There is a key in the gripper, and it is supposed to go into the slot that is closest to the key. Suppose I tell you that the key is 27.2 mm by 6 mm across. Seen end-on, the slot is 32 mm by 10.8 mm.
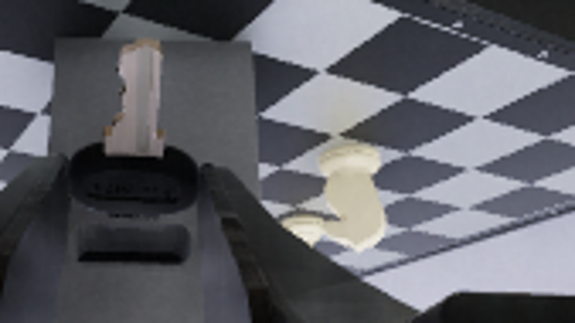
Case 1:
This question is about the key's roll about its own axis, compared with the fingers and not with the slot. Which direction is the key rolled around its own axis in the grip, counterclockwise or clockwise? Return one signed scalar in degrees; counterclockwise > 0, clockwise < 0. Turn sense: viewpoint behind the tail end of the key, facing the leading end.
-1.8
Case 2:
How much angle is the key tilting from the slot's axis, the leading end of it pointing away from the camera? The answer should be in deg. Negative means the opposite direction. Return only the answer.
-1.4
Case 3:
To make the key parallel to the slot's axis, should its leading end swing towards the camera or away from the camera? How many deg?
1.4° away
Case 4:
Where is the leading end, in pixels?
(132, 206)
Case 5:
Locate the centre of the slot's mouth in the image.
(130, 243)
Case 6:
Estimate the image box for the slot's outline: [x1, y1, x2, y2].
[67, 222, 191, 264]
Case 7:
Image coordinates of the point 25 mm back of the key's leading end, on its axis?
(133, 158)
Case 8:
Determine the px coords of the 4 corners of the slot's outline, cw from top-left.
(69, 222), (191, 224), (191, 264), (67, 261)
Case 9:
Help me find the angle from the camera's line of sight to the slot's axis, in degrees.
16.8
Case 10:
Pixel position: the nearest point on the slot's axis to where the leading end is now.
(130, 198)
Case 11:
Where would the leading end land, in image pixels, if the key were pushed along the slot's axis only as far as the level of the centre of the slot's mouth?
(132, 250)
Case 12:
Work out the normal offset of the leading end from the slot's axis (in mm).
2
